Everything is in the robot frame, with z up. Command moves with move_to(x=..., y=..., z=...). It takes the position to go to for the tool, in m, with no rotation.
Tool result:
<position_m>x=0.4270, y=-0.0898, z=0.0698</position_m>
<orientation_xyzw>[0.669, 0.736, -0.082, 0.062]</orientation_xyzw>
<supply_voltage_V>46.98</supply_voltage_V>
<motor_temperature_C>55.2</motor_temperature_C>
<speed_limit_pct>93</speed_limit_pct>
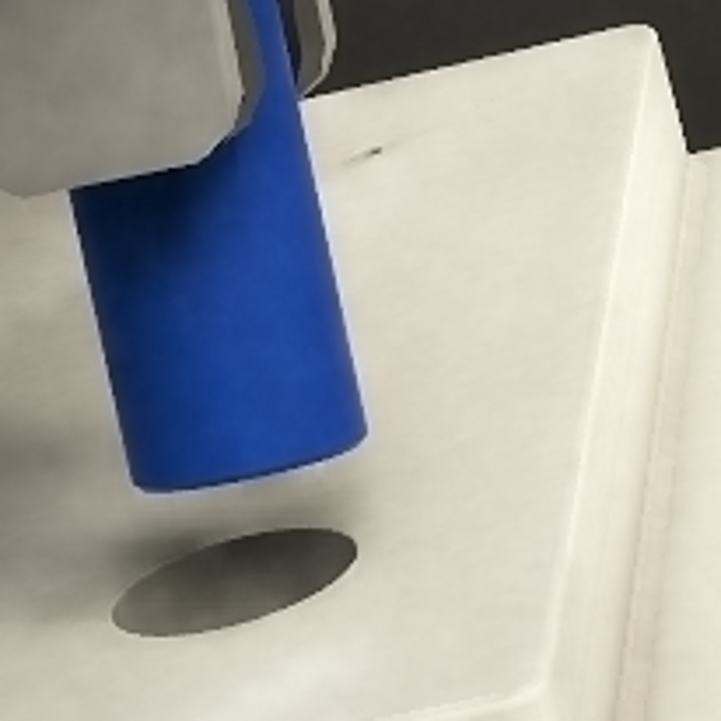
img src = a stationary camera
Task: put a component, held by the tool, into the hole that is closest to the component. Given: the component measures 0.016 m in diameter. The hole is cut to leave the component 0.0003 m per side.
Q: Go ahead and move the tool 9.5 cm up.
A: move_to(x=0.4270, y=-0.0898, z=0.1648)

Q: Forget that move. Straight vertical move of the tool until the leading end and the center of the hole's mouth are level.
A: move_to(x=0.4270, y=-0.0898, z=0.0622)
